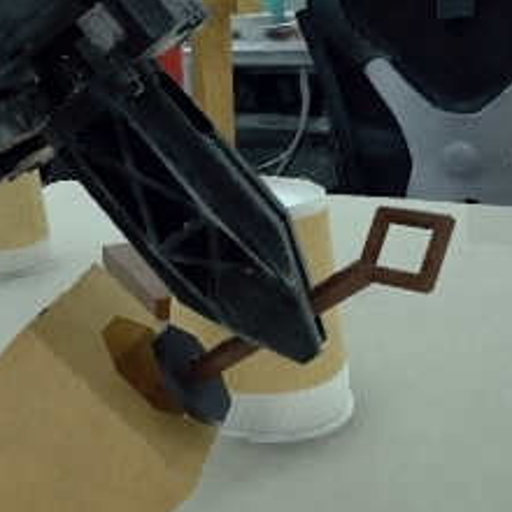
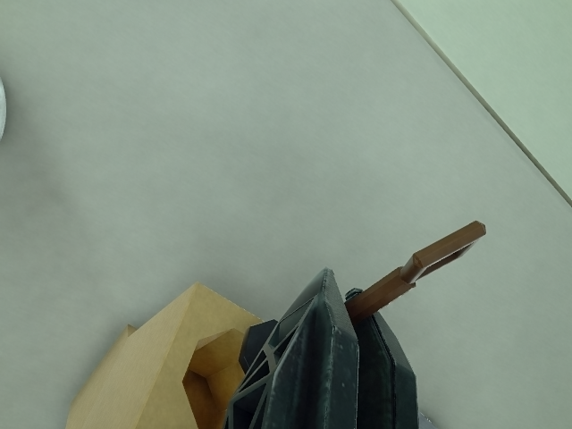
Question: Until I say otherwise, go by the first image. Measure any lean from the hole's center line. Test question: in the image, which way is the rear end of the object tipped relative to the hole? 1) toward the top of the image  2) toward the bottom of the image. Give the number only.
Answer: 2

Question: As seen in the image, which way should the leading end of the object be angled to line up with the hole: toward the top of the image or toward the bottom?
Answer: bottom

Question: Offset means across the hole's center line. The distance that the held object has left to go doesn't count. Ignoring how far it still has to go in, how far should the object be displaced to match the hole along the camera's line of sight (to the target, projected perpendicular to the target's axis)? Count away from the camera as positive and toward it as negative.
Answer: +5.6 mm

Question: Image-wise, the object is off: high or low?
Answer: Low
